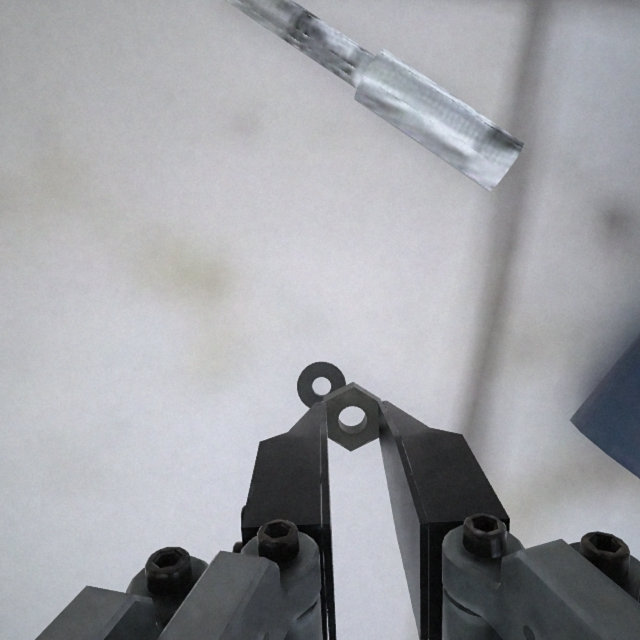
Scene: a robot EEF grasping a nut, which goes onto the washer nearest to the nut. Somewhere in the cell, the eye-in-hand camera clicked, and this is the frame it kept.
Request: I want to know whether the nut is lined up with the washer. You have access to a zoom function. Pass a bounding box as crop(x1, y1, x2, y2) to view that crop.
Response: crop(240, 320, 450, 530)
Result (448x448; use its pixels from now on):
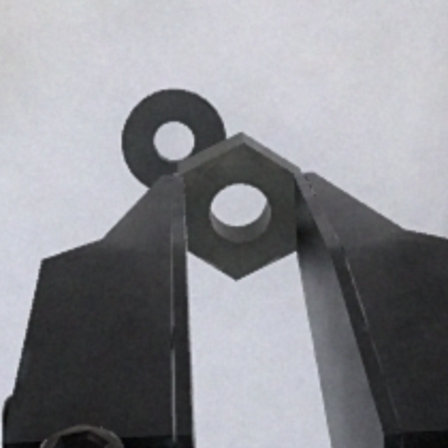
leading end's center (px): [237, 196]
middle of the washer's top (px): [173, 142]
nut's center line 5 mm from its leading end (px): [239, 210]
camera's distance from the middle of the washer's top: 14.5 cm
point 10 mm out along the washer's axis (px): [172, 151]
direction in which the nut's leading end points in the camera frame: [0.00, -0.15, 0.99]

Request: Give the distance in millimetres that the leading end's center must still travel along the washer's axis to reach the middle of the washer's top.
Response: Unclear when looking along the axis: about 0 to 12 mm. A side view would help.

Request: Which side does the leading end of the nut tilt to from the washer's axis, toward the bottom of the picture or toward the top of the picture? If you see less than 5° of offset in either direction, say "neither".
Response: up

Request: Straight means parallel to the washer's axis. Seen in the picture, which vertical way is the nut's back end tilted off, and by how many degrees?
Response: Down, 9.7°

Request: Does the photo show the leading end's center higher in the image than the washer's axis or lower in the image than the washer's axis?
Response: lower

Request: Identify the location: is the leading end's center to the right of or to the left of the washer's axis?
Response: right

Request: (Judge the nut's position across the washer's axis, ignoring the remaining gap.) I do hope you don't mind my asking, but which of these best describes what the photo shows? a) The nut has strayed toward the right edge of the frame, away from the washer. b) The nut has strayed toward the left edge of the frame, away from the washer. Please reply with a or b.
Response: a

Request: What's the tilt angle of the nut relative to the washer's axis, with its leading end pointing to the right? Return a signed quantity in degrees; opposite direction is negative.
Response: -1.4
